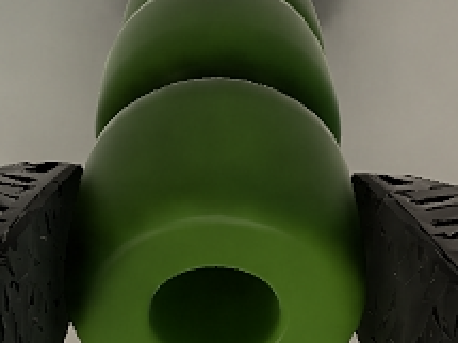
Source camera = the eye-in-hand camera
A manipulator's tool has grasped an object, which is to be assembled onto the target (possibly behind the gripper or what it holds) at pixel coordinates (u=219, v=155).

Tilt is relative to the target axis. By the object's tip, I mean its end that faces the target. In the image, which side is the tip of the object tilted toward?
Right
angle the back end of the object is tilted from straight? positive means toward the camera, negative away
-6°
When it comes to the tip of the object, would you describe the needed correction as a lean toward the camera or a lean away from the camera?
Away
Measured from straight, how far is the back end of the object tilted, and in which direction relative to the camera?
6°, away from the camera
